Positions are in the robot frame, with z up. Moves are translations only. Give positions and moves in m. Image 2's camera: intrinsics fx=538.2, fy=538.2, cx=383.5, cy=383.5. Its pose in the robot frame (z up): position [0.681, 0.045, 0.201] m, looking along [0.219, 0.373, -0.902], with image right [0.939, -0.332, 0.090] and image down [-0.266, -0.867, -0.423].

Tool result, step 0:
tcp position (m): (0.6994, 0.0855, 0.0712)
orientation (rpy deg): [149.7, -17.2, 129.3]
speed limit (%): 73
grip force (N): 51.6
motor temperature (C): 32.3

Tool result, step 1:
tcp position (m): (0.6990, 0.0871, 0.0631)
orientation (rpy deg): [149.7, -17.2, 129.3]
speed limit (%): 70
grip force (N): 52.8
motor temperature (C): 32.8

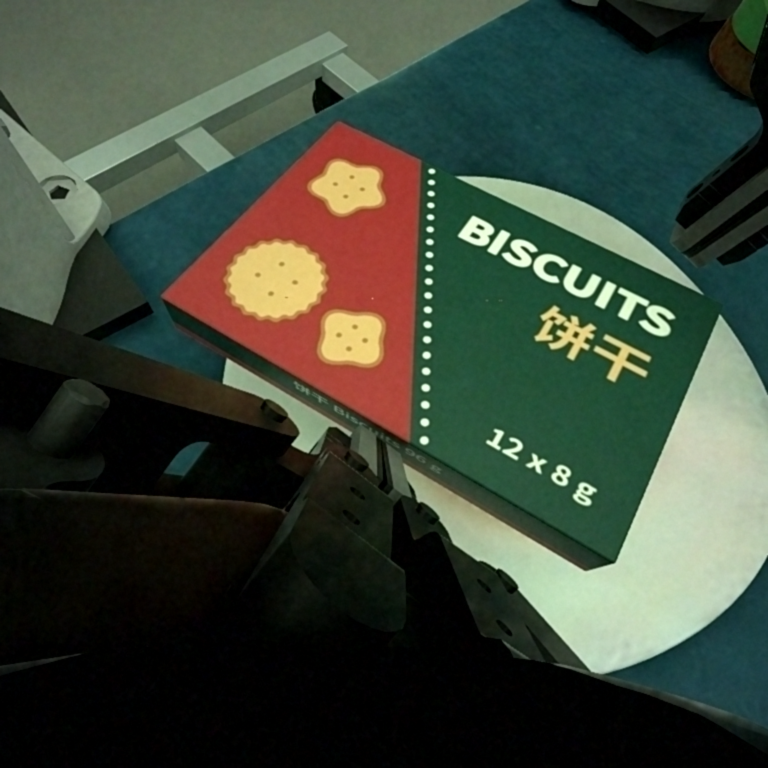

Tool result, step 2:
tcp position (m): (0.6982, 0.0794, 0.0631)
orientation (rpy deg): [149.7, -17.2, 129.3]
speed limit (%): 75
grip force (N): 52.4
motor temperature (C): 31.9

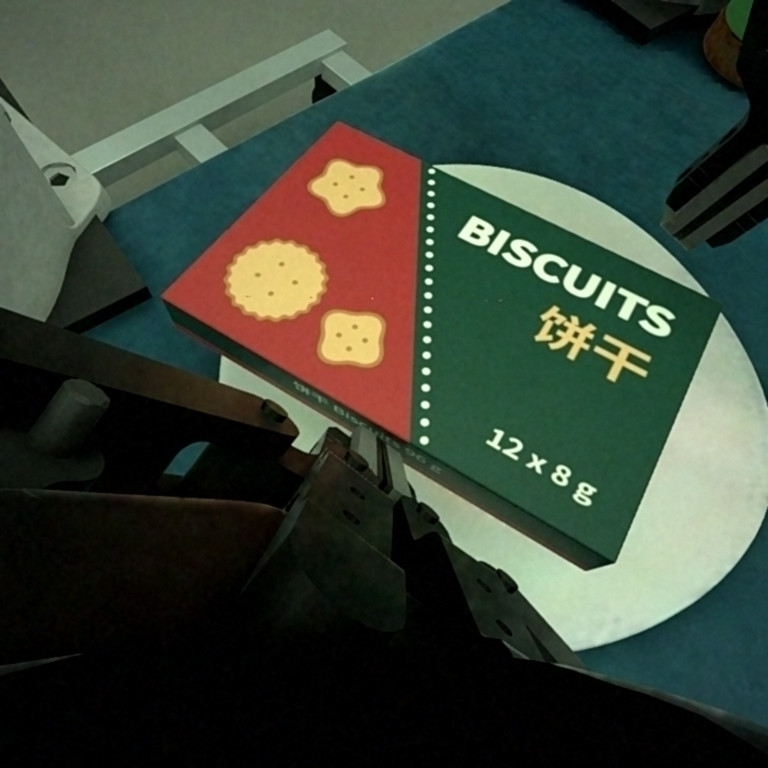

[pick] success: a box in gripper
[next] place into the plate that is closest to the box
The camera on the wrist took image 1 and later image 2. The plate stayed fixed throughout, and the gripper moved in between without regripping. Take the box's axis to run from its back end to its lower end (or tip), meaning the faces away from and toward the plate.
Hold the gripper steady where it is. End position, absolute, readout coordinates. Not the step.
(0.6982, 0.0794, 0.0631)
